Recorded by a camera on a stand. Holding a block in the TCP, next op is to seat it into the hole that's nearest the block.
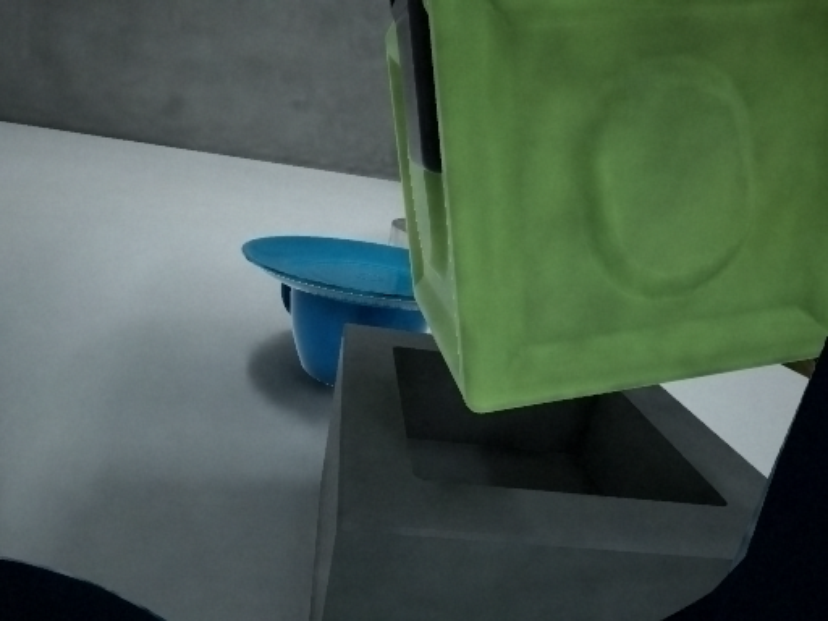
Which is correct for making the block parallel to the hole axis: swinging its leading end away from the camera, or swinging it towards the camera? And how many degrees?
Towards, 6°

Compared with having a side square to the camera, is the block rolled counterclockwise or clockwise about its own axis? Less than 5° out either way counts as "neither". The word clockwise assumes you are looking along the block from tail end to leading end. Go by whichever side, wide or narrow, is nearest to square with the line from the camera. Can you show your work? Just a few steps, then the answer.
Across its leading end, its midline runs from [434, 345] to [728, 301]
Square to the camera, that would run from [436, 323] to [759, 322]
So it's rolled about 24° counterclockwise
Answer: Counterclockwise

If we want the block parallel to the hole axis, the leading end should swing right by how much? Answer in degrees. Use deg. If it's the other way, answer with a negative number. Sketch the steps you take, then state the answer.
Leading end at [585, 323]
30 mm back along its center line: [583, 147]
If it were straight, that would be at [634, 149]
The difference has a component of 49.8 px left
At about 6.44 px/mm, that's 49.8 / 6.44 = 7.7 mm
Its tail end leans asin(7.7 / 30) = 15° that way, so its leading end points right
Answer: -15

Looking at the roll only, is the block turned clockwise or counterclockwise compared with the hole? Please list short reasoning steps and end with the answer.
Across its leading end, its midline runs from [434, 345] to [728, 301]
Matched to the hole, that would run from [433, 343] to [731, 303]
So it's rolled about 2° counterclockwise
Answer: Counterclockwise

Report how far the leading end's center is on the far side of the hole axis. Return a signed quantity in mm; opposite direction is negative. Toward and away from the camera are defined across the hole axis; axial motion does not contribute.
-11.1
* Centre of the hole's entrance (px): [531, 411]
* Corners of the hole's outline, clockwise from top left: [390, 345], [601, 371], [735, 508], [413, 479]
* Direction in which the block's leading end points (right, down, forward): [0.10, 0.95, 0.31]
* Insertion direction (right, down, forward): [-0.17, 0.94, 0.30]
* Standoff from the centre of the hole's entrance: 24.5 mm
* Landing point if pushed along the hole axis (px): [551, 443]
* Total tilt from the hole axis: 16°
